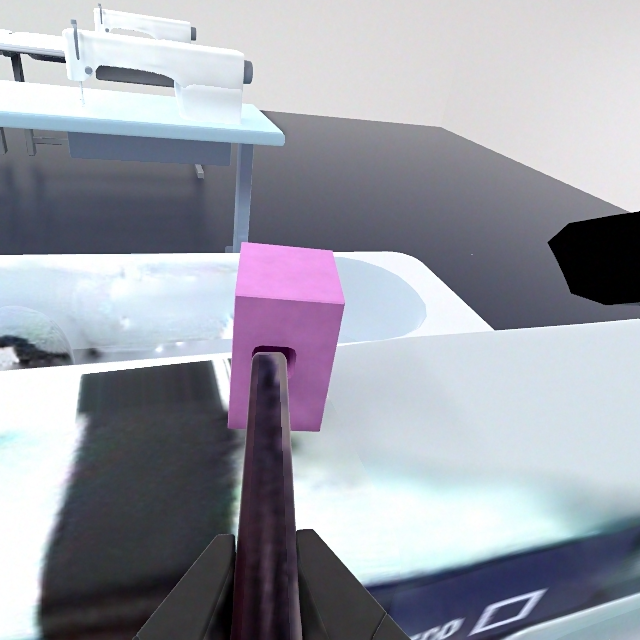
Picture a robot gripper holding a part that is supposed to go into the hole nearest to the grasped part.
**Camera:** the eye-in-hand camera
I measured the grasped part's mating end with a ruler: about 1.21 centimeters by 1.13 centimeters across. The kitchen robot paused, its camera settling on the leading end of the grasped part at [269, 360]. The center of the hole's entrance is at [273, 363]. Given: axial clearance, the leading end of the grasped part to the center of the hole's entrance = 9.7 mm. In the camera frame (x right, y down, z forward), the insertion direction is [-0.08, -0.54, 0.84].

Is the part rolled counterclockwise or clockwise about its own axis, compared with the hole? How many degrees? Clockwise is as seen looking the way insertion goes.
6° counterclockwise
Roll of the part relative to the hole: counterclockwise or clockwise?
Counterclockwise
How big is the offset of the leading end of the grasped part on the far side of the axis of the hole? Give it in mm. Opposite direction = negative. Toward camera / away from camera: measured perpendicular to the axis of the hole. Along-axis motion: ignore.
-8.4
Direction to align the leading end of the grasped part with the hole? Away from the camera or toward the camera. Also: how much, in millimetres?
8.4 mm away
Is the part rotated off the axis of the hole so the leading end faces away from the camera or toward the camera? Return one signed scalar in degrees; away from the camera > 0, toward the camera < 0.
-10
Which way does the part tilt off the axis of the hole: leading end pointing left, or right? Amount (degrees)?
0°
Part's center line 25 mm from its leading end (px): [268, 426]
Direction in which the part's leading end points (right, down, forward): [-0.07, -0.68, 0.73]
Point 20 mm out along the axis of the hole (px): [273, 402]
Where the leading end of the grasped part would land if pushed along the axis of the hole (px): [269, 343]
